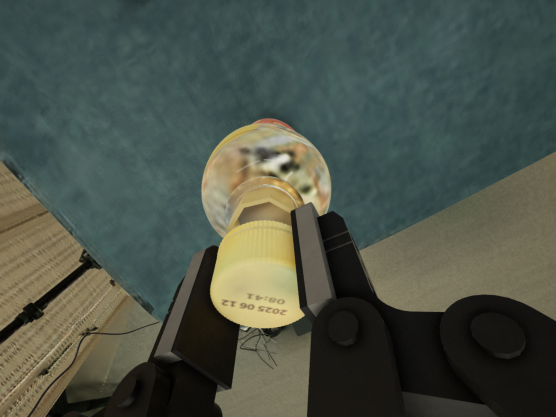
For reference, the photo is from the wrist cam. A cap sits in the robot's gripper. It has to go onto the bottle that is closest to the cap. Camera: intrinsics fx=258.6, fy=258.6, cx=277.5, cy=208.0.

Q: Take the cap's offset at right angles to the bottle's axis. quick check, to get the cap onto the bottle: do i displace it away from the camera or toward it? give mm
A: toward the camera, 6.2 mm
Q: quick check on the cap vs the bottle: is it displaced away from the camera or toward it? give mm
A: away from the camera, 6.2 mm
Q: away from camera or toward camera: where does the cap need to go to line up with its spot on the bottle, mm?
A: toward camera, 6.2 mm
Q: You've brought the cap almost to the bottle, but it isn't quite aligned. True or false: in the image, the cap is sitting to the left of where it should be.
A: False
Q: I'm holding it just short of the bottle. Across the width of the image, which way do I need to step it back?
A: To the left.
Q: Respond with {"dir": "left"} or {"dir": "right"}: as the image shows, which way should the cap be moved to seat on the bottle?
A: {"dir": "left"}
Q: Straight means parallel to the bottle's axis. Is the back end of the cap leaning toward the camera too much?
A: No
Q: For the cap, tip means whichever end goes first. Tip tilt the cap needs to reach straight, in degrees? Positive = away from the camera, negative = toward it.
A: +14°
